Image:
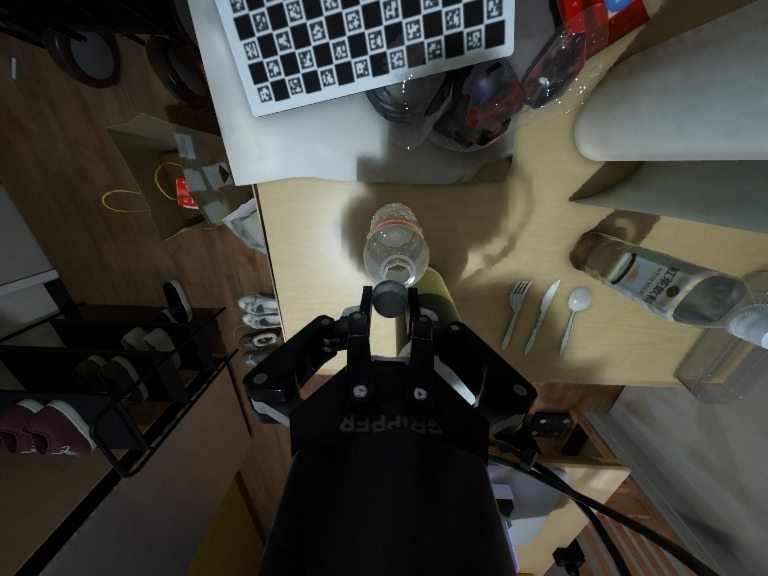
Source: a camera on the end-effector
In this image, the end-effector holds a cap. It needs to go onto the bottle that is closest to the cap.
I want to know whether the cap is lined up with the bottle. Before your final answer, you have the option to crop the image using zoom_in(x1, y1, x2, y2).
zoom_in(340, 220, 440, 320)
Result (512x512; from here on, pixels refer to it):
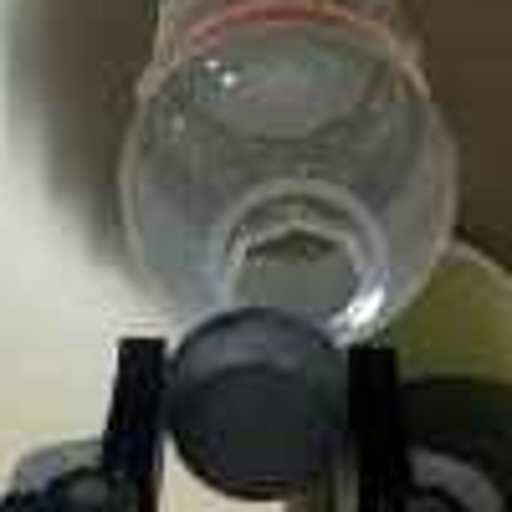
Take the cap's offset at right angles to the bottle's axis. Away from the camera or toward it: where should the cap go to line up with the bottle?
Toward it
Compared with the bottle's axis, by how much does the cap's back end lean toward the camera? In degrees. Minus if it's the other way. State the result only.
-4
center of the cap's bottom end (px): (258, 392)
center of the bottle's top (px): (297, 290)
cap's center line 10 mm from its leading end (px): (257, 429)
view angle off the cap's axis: 32 degrees
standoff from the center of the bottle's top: 15.4 mm
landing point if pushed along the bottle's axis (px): (258, 348)
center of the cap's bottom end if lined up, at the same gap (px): (300, 332)
